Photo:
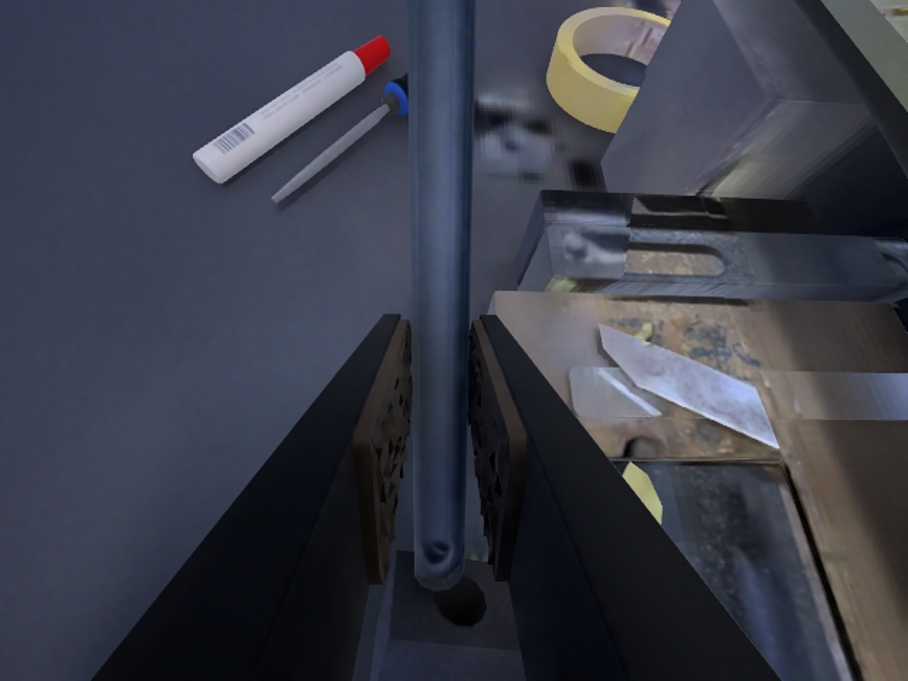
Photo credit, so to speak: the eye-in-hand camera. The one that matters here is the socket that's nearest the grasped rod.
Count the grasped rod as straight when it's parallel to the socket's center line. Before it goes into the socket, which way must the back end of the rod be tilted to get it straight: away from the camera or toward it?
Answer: The back end must be tilted 5° away from the camera.
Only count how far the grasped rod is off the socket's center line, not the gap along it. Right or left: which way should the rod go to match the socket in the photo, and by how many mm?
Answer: Right, 7.5 mm
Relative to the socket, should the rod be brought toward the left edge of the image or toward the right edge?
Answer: It should be brought toward the right edge.
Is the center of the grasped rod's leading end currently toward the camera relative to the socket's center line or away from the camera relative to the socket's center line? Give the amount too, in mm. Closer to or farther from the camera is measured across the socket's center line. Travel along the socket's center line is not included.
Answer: Away, 2.4 mm
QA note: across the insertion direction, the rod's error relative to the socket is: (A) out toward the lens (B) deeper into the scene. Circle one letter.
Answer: B
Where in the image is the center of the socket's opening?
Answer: (459, 597)
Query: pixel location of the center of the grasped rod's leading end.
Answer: (439, 567)
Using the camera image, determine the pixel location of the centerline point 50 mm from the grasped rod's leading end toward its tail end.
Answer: (439, 397)
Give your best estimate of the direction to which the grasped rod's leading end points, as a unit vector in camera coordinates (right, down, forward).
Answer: [-0.01, 0.98, 0.18]
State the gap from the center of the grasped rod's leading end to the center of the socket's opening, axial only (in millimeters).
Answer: 3.6 mm
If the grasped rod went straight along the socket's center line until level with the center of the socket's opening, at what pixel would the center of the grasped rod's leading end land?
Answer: (436, 578)
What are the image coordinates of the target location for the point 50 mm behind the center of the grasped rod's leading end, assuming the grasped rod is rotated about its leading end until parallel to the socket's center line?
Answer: (486, 400)
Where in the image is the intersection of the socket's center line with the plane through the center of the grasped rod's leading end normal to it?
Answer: (463, 586)
